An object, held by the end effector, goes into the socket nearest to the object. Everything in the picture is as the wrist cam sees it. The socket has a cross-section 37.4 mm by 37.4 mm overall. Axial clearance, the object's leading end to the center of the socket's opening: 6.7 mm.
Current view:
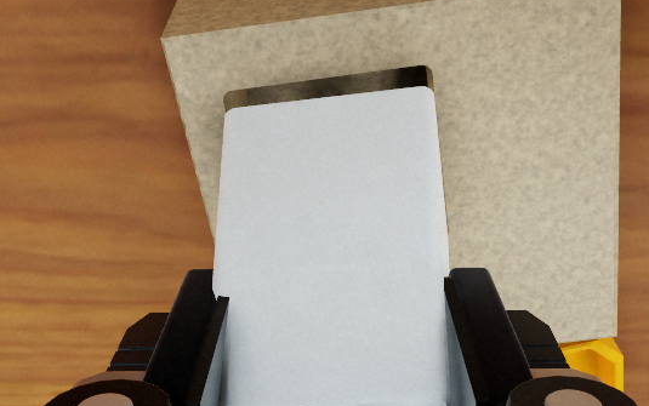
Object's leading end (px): (342, 175)
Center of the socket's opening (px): (340, 168)
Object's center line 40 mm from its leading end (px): (340, 350)
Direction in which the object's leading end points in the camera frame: [0.00, -0.62, 0.79]
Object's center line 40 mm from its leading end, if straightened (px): (343, 322)
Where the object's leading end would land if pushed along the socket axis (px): (341, 157)
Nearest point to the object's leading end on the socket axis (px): (341, 187)
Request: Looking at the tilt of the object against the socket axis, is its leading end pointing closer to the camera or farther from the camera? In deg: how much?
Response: Closer, 8°
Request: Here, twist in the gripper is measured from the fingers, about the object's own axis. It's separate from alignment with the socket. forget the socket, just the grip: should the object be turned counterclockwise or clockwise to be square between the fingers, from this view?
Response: clockwise
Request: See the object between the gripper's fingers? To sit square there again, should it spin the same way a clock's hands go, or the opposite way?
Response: It should spin the same way as a clock's hands, by 8°.
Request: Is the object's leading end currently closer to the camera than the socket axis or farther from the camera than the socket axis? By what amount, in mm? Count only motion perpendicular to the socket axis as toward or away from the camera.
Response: Closer, 2 mm
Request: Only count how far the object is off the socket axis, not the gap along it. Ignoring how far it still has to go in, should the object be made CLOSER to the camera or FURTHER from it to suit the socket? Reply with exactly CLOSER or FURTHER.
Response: FURTHER
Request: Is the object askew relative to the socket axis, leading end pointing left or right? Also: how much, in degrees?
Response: Right, 1°
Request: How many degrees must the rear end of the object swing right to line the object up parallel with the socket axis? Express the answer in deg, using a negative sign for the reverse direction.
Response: +1
